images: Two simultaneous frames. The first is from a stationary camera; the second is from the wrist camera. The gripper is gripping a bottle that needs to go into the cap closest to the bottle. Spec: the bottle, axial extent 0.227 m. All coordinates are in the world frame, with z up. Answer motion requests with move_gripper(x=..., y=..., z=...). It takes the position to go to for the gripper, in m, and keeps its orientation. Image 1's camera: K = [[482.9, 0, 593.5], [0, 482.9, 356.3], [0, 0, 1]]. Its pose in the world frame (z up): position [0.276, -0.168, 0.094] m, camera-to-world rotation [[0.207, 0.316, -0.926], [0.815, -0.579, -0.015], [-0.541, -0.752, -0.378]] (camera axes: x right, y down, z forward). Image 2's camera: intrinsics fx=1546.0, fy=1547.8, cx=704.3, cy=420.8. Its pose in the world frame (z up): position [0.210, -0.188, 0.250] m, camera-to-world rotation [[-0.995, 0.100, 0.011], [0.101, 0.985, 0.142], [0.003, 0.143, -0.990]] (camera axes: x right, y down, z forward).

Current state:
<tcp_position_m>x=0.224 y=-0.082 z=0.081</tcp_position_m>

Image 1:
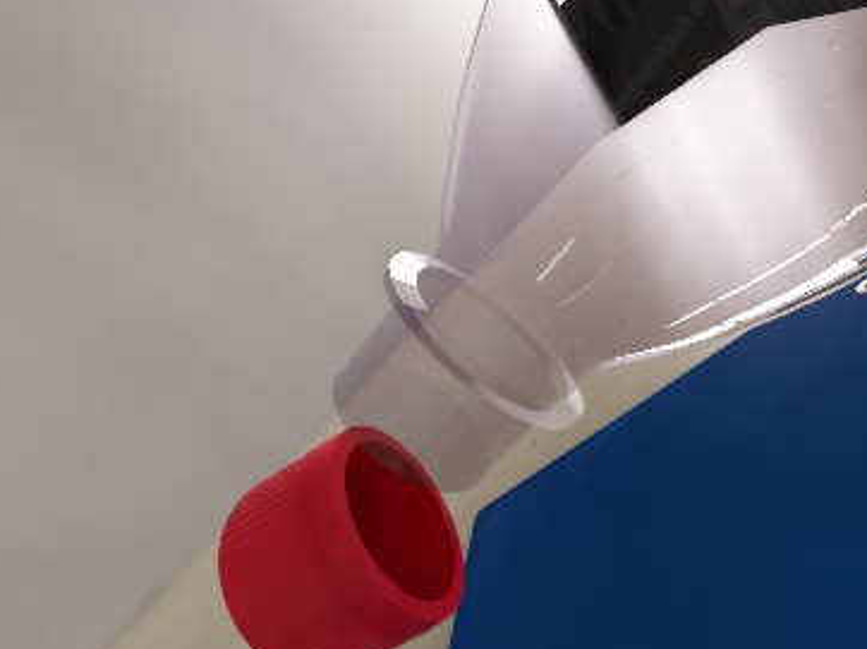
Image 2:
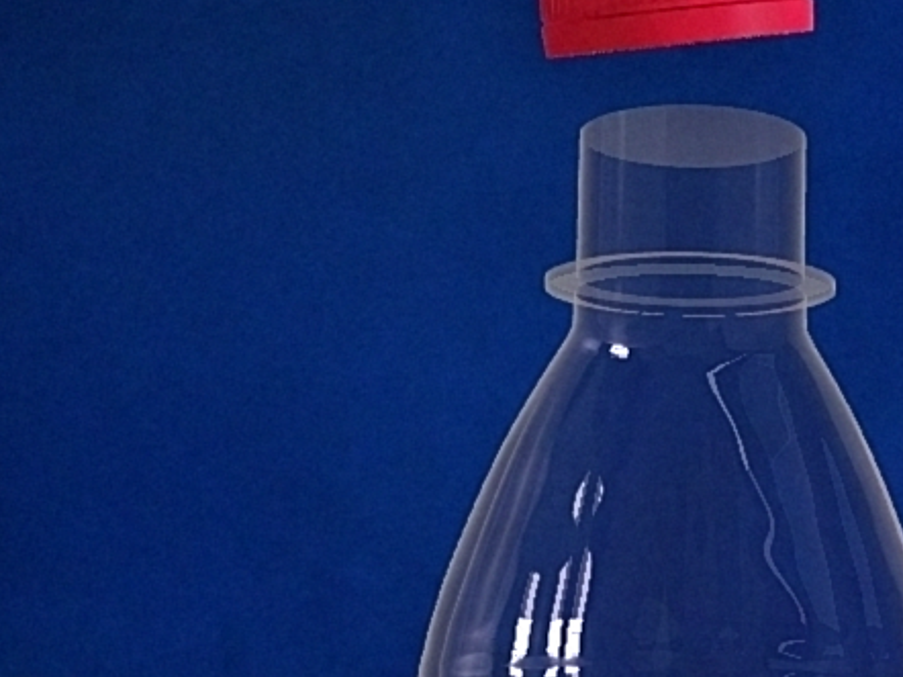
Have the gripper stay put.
move_gripper(x=0.224, y=-0.082, z=0.081)
